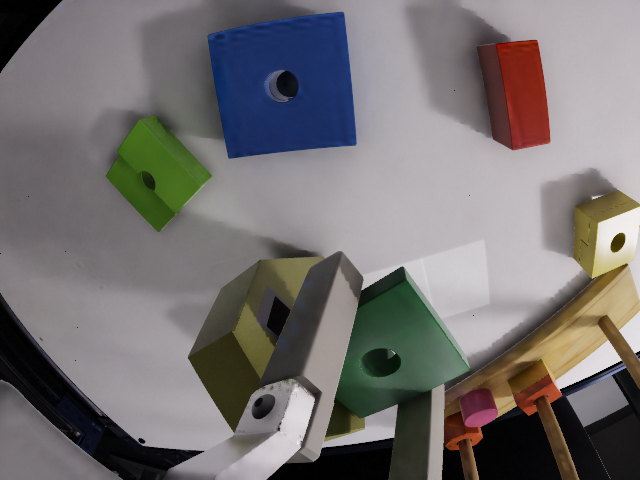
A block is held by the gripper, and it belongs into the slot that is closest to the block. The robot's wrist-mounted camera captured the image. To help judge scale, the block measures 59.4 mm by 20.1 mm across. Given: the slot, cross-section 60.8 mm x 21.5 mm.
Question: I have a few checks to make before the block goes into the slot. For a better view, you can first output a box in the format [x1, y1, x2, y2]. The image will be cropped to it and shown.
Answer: [170, 210, 440, 480]
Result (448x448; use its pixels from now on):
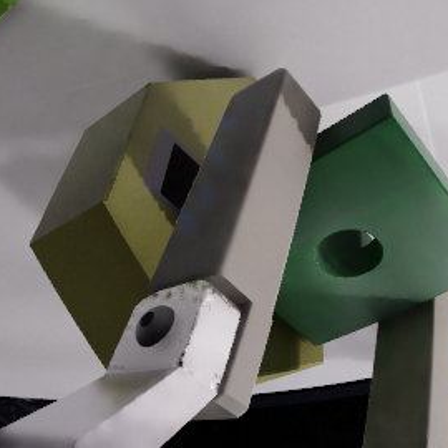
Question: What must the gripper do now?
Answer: Roll the block 4.9° anticlockwise, as seen from its tail end. Shift the block 13.7 mm toward the top of the picture and 3.5 mm away from the viewer. Then push it straight in.
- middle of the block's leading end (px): (258, 270)
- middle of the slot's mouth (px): (238, 228)
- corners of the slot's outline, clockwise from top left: (174, 142), (299, 253), (298, 305), (159, 192)
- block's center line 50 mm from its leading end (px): (412, 193)
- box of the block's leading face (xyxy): [182, 182, 316, 347]
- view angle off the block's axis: 60.1°
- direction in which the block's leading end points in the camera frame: [-0.78, 0.53, 0.33]
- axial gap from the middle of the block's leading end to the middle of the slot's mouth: 1.9 mm
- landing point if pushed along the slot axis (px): (253, 272)
